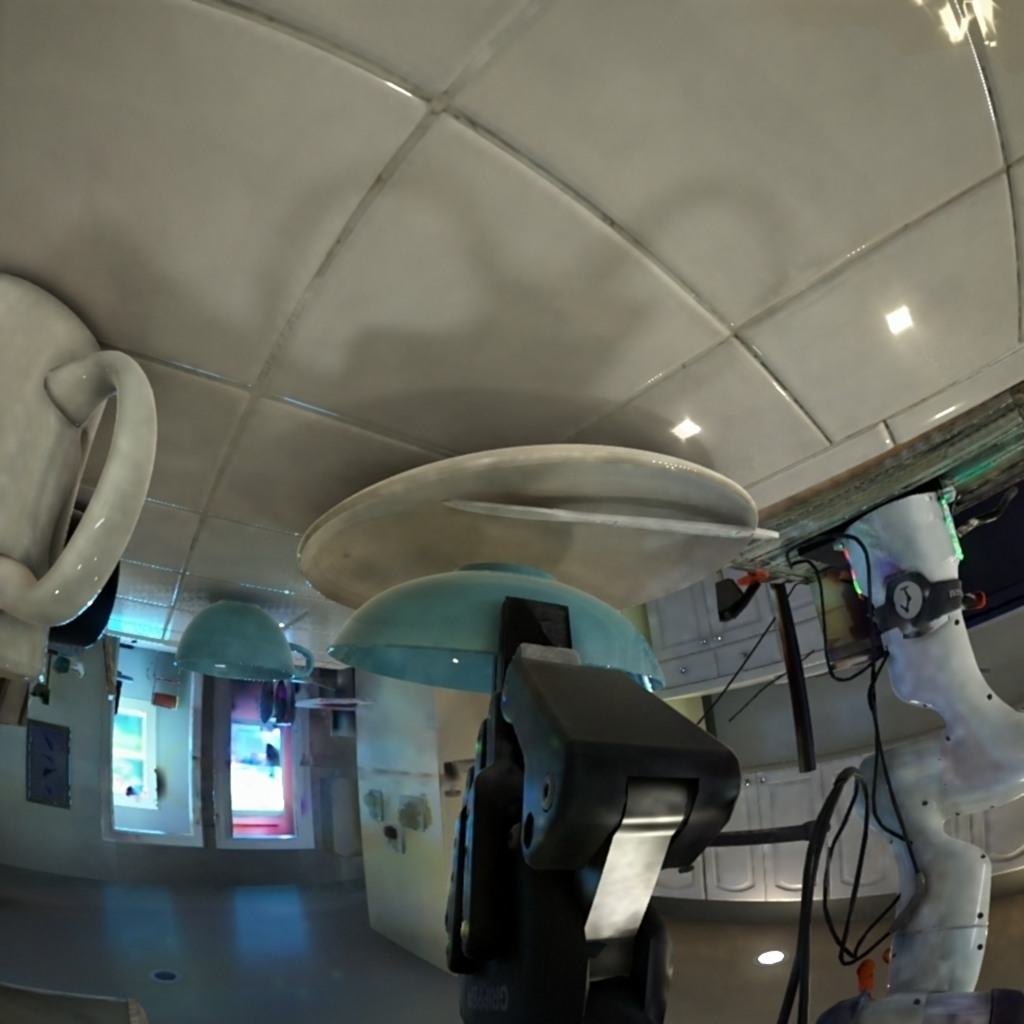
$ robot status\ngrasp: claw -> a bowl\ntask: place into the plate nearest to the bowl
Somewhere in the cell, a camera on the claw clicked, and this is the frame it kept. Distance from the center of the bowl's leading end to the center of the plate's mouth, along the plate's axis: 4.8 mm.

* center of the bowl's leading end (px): (504, 580)
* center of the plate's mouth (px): (530, 575)
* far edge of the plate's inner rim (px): (531, 623)
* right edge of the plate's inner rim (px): (735, 553)
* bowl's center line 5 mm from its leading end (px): (503, 591)
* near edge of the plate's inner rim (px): (529, 462)
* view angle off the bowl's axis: 73°
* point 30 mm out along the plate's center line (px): (536, 636)
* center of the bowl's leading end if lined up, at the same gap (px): (531, 584)
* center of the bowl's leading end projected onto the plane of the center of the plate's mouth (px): (504, 570)
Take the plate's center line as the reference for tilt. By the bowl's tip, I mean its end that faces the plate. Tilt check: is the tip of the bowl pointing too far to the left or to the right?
right
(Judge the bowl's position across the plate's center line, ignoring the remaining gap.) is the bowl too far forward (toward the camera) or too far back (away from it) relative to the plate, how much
too far forward, 10 mm
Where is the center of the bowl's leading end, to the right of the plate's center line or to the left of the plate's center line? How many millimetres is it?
12 mm left
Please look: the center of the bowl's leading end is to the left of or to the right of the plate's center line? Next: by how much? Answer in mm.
12 mm left
